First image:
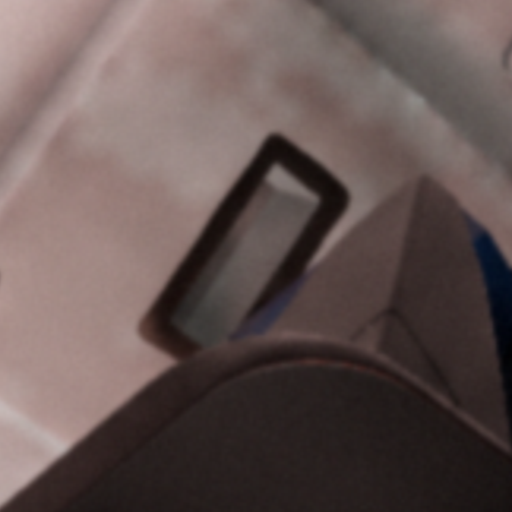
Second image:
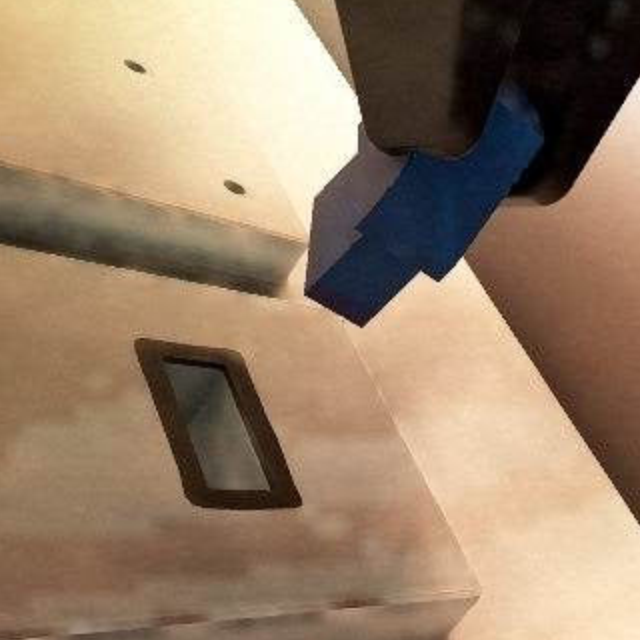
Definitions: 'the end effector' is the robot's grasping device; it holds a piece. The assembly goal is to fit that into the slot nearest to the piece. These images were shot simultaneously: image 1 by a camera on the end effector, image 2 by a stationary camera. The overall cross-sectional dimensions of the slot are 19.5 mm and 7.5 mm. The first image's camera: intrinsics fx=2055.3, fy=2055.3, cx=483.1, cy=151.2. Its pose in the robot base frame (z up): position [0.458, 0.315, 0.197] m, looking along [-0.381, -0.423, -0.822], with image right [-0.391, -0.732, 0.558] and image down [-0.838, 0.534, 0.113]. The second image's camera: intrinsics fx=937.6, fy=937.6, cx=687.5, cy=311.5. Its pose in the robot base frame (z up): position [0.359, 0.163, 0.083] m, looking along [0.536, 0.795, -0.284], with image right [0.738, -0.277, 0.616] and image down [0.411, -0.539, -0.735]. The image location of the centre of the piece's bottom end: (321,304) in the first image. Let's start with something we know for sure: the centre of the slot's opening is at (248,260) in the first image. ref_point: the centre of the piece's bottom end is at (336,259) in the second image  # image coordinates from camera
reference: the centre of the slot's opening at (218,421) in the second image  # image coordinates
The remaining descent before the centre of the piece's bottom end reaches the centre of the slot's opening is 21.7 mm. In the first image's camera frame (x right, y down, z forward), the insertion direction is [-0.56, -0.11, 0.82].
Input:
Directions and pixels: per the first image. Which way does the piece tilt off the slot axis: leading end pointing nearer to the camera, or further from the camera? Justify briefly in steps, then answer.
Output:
Leading end at (321,304)
10 mm back along its center line: (376,306)
If it were straight, that would be at (378,324)
The difference has a component of 6.9 px nearer to the camera
At about 9.68 px/mm, that's 6.9 / 9.68 = 0.7 mm
Its back end leans asin(0.7 / 10) = 4° that way, so its leading end points further from the camera
Answer: Further
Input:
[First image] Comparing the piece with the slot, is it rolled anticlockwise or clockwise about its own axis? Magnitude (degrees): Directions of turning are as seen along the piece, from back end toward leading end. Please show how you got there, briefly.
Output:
Across its leading end, its midline runs from (302,274) to (340,334)
Matched to the slot, that would run from (294,284) to (348,324)
So it's rolled about 21° clockwise
Answer: Clockwise, 21°
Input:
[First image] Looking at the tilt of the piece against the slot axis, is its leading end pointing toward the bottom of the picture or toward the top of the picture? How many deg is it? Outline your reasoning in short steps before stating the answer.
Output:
Leading end at (321,304)
10 mm back along its center line: (376,306)
If it were straight, that would be at (378,324)
The difference has a component of 16.4 px toward the top of the picture
At about 11.6 px/mm, that's 16.4 / 11.6 = 1.4 mm
Its back end leans asin(1.4 / 10) = 8° that way, so its leading end points toward the bottom of the picture
Answer: Down, 8°
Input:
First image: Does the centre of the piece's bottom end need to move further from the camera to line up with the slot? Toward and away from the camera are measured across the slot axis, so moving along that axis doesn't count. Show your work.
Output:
The first image: leading end at (321,304), slot at (248,260)
The second image: leading end at (336,259), slot at (218,421)
Let g be the gap along the axis, d the offset away from the first image's camera, and s the offset downward in the first image
s ≈ 1.7 mm
In the first image it looks 7.5 mm out along the axis: 0.49 g + 0.87 d - 0.01 s = 7.5
In the second image it looks 19.6 mm out along the axis: 0.8 g - 0.48 d + 0.37 s = 19.6
Solving: g = 21.6 mm, d = -3.5 mm
Answer: Yes
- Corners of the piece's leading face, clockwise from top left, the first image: (227,336), (373,216), (410,274), (267,395)
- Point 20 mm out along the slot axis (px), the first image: (349,294)
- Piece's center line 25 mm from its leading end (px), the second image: (499,94)
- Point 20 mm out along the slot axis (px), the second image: (311,282)
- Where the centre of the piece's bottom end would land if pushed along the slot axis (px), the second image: (237,406)
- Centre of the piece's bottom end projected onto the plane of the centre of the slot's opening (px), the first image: (213,266)
